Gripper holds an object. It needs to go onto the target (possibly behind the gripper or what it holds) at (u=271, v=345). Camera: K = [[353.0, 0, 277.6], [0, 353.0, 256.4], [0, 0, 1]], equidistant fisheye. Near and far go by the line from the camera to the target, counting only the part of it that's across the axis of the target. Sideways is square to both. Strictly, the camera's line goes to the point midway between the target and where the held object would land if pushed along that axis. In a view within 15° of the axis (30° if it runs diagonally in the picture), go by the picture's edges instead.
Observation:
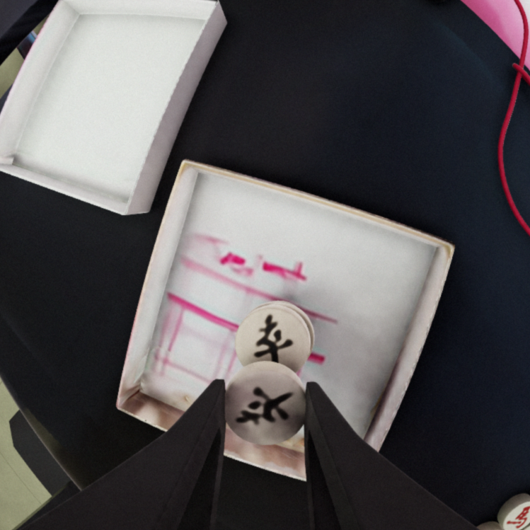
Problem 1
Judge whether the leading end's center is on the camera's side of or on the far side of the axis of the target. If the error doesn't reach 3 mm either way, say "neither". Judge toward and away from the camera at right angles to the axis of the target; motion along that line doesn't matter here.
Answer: far side
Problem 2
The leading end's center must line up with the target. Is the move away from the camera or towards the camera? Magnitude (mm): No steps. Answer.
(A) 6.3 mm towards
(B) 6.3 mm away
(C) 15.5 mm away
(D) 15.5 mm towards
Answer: D
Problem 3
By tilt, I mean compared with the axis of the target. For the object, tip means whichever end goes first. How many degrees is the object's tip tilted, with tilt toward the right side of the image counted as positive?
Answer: -6°
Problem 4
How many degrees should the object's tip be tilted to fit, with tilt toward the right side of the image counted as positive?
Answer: 6°
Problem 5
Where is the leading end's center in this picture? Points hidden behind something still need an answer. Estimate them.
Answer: (265, 397)
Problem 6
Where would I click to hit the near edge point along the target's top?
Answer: (285, 310)
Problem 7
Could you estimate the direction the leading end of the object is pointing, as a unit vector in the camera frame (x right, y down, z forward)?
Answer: [-0.01, 0.00, 1.00]
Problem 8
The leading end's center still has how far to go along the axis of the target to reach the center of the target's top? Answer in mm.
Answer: Hard to tell when looking along the axis: roughly 0 to 14 mm. A side view would help.
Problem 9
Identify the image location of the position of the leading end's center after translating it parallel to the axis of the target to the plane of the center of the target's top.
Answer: (268, 389)
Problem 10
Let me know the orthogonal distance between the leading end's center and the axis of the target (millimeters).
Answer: 16.3 mm
